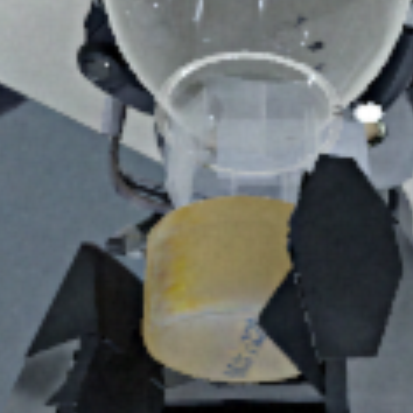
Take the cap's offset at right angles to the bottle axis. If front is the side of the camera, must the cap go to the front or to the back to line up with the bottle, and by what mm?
To the front, 4.3 mm.
